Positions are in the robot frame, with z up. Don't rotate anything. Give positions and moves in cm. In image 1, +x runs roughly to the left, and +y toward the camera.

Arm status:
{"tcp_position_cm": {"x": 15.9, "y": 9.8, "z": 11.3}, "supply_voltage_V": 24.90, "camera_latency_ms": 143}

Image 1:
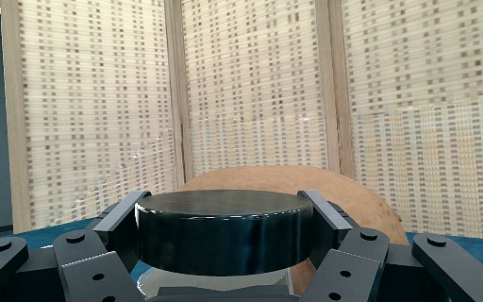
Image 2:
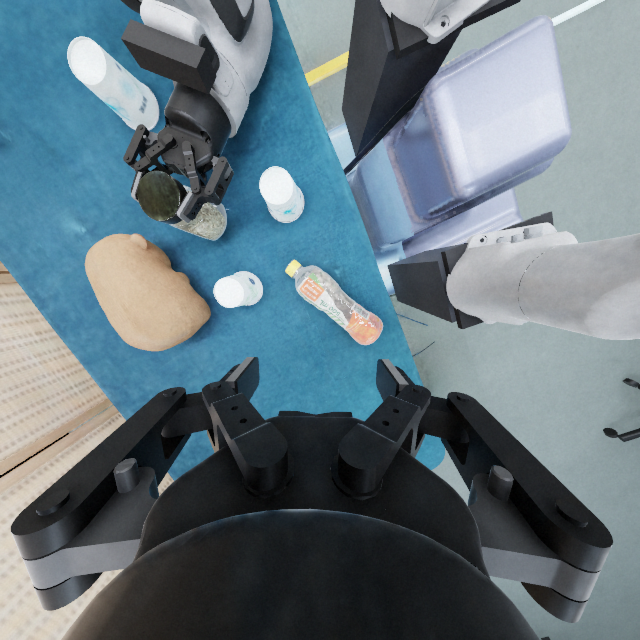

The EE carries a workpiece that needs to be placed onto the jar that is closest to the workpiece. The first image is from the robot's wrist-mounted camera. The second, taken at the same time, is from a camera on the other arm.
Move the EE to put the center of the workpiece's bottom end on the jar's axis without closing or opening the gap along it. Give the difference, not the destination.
{"x": 0.4, "y": -0.3, "z": 0.0}
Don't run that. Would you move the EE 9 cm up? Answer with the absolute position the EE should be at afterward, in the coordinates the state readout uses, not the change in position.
{"x": 15.9, "y": 9.8, "z": 20.3}
